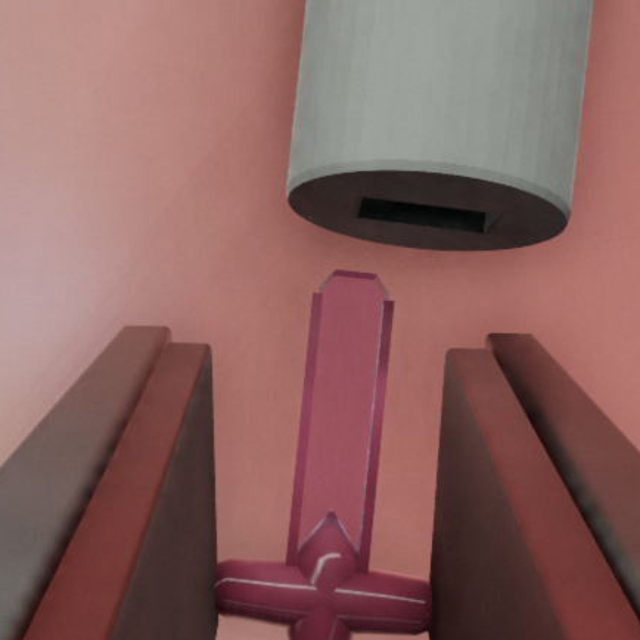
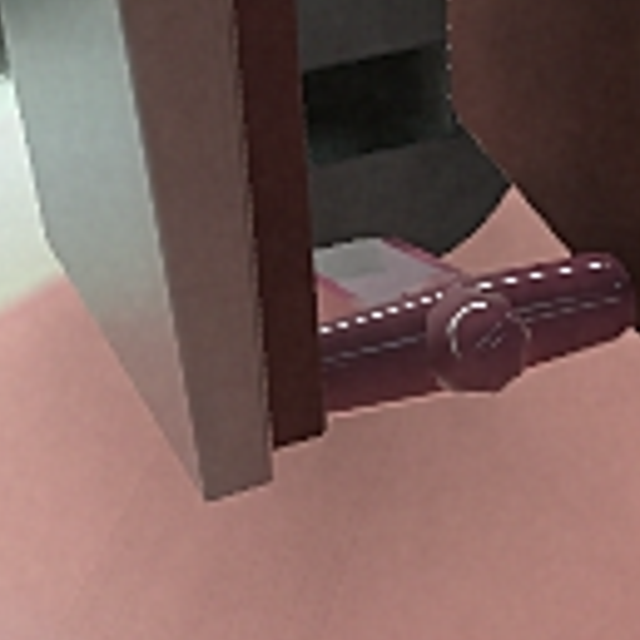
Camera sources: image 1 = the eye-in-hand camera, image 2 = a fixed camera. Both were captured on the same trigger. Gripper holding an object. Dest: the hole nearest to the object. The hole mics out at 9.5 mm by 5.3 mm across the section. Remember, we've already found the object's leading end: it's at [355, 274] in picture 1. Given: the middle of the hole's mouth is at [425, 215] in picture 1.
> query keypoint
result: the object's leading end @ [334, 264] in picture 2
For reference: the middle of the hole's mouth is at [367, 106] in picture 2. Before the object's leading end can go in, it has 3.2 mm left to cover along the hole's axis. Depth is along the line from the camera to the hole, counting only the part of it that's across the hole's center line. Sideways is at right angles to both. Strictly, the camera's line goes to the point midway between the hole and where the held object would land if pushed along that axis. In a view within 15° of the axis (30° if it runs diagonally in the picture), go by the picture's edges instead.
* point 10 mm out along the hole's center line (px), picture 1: [411, 354]
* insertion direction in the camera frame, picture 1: [0.11, -0.99, 0.00]
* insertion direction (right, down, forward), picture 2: [-0.22, -0.26, 0.94]
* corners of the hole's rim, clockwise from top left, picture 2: [278, 77], [439, 42], [454, 134], [294, 169]
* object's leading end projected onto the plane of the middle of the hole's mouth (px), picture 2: [321, 254]
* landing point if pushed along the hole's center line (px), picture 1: [359, 235]
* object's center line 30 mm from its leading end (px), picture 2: [486, 350]
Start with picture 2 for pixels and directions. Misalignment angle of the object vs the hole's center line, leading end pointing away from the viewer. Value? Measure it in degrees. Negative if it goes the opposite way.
1
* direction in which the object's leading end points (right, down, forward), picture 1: [0.10, -0.99, 0.04]
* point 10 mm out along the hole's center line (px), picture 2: [413, 130]
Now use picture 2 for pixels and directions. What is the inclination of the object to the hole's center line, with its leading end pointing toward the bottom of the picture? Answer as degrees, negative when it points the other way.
2
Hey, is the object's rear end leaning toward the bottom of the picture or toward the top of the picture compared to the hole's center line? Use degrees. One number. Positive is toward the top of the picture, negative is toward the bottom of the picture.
2
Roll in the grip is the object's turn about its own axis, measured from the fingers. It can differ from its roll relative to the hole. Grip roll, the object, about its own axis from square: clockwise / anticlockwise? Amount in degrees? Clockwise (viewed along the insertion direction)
clockwise, 1°
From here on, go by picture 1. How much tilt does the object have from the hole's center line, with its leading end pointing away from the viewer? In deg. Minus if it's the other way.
2
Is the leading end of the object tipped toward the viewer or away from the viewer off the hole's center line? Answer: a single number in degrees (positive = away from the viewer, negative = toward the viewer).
2
